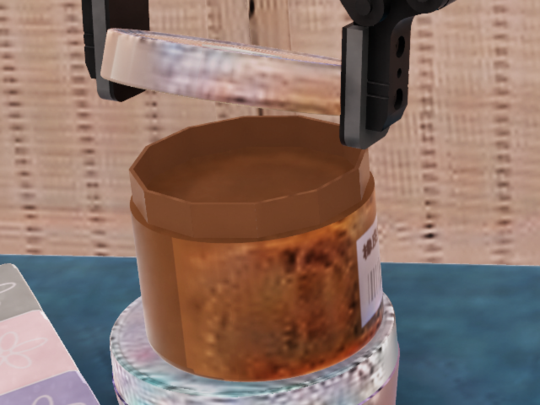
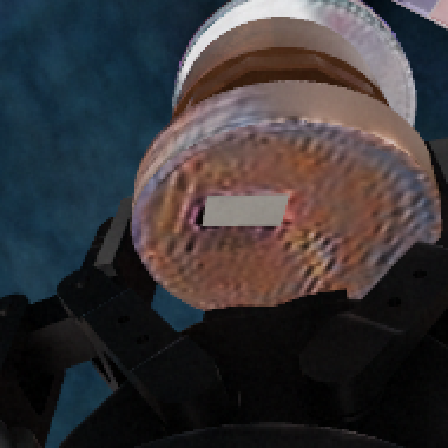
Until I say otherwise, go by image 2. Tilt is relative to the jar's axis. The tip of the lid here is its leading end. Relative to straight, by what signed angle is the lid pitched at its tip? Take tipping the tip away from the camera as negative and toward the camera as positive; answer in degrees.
+21°

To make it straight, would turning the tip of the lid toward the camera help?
No

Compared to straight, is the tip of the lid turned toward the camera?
Yes

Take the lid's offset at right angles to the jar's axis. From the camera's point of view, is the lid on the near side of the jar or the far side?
The near side.

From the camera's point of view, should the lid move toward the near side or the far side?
Toward the far side.

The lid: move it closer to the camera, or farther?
Farther
